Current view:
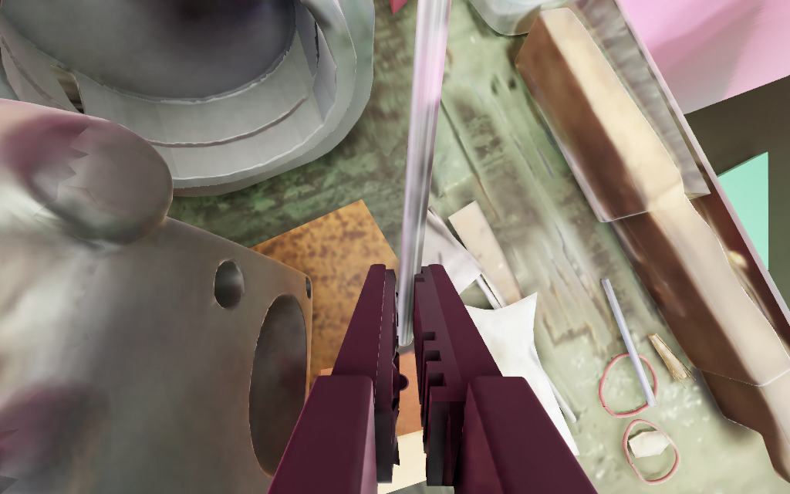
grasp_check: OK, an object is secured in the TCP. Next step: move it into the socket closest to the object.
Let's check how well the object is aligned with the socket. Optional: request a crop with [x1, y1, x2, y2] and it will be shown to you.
[270, 254, 510, 494]
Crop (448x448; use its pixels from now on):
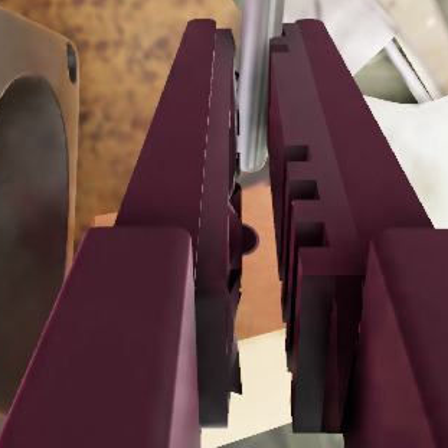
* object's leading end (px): (249, 160)
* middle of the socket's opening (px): (238, 238)
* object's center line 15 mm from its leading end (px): (256, 78)
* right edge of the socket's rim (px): (256, 240)
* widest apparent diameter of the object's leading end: 35 px
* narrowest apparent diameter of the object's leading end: 27 px
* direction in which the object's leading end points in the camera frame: [-0.05, 0.89, 0.46]
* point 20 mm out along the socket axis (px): (248, 135)
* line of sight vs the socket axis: 44 deg
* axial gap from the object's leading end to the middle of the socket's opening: 1.8 cm
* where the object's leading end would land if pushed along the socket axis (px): (239, 255)
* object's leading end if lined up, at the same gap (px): (247, 146)
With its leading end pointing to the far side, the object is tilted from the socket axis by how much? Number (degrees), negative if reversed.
9
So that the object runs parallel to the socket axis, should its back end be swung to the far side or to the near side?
far side
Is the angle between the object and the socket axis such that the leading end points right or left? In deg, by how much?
0 deg
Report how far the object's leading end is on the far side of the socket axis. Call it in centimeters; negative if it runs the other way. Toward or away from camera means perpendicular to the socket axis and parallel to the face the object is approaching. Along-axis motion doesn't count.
-0.3
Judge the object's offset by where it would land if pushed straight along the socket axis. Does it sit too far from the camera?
No.
